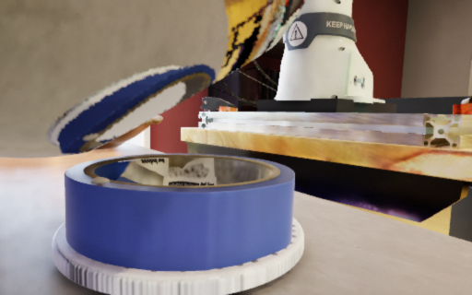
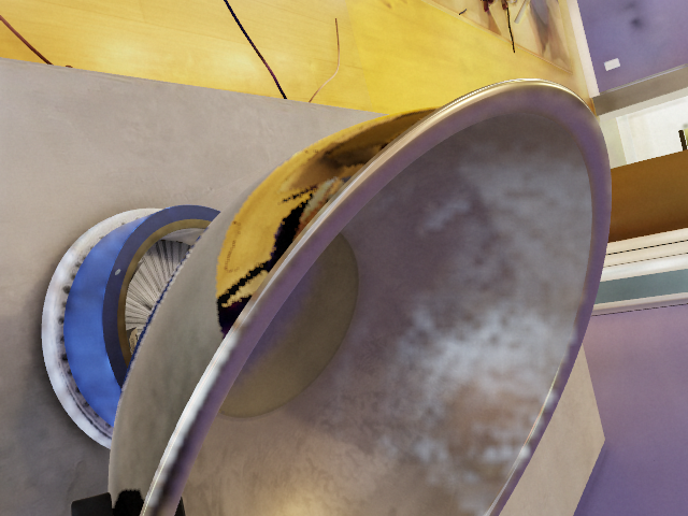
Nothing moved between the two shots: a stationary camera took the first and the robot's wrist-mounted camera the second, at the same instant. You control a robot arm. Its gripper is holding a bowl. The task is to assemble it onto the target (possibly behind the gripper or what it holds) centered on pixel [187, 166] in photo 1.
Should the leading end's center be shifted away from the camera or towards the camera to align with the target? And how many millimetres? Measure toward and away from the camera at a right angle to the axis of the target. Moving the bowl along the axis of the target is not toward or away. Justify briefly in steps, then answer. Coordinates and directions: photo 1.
Photo 1: leading end at (182, 96), target at (187, 166)
Photo 2: leading end at (283, 321), target at (214, 319)
Let g be the gap along the axis, d the offset away from photo 1's camera, and s the offset to the right in photo 1
s ≈ -2.6 mm
In photo 1 it looks 28.1 mm out along the axis: 0.99 g + 0.16 d = 28.1
In photo 2 it looks 24.7 mm out along the axis: 0.66 g - 0.7 d + 0.27 s = 24.7
Solving: g = 29.7 mm, d = -8.3 mm
=> Away, 8.3 mm
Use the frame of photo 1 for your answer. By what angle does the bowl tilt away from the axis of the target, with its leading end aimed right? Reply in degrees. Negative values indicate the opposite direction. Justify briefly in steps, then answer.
Leading end at (182, 96)
30 mm back along its center line: (141, 27)
If it were straight, that would be at (183, 19)
The difference has a component of 41.7 px left
At about 2.65 px/mm, that's 41.7 / 2.65 = 15.7 mm
Its rear end leans asin(15.7 / 30) = 32° that way, so its leading end points right
=> 32
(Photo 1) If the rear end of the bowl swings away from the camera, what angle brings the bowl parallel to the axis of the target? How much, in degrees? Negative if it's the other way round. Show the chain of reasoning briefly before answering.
If it were straight, the bowl would be seen about 93° from end-on
It's seen about 88° from end-on
Its rear end leans 93 - 88 = 5° towards the camera, so its leading end points away from the camera
=> 5
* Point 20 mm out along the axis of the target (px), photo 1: (188, 120)
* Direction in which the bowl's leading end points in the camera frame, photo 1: [0.48, 0.84, 0.24]
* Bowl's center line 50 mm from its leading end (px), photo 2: (384, 387)
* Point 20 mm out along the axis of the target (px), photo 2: (250, 312)
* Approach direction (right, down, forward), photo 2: [-0.80, 0.19, 0.57]
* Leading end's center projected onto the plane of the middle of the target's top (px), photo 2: (229, 330)
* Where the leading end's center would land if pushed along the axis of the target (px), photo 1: (181, 169)
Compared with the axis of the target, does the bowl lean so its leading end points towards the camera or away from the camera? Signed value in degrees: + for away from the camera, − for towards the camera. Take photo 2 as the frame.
7
